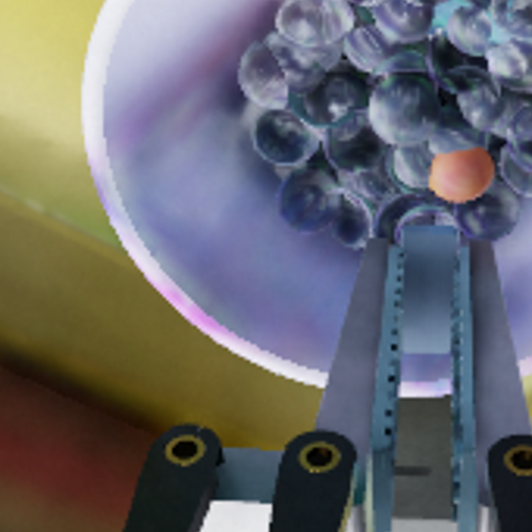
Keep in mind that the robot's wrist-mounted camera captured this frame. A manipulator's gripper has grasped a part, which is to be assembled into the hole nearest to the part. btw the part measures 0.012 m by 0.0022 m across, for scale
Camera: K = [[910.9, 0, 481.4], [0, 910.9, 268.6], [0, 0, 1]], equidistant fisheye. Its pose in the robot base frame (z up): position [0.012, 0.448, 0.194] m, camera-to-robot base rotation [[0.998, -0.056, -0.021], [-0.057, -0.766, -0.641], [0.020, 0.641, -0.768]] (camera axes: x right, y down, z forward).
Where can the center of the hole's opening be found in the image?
[406, 471]
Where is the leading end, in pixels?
[426, 351]
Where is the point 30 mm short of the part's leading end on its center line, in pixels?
[429, 245]
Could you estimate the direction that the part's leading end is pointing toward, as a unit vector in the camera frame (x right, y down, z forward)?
[-0.06, 0.78, 0.62]
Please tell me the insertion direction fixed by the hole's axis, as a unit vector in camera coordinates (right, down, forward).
[-0.11, 0.76, 0.63]
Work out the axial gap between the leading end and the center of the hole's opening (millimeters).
40 mm
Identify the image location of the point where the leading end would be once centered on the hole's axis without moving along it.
[415, 363]
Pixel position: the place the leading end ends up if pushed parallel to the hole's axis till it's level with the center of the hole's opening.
[415, 459]
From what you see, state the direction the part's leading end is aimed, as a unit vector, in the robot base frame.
[-0.12, -0.99, 0.03]
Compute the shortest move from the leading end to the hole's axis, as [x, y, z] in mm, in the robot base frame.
[-2.3, 0.4, 4.1]
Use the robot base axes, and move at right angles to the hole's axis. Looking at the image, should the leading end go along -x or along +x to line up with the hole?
-x
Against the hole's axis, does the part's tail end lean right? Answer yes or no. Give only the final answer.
no
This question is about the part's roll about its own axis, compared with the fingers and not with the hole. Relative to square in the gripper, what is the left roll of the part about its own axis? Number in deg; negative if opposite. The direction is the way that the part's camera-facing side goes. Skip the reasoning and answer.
-2
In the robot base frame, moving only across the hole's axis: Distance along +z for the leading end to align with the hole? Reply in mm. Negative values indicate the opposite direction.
4
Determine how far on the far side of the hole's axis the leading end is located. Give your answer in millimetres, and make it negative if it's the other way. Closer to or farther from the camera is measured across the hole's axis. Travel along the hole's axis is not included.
4
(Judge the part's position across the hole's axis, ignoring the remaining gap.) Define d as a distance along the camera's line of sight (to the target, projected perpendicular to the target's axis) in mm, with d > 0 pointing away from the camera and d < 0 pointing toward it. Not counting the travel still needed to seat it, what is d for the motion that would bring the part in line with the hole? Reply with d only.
-4
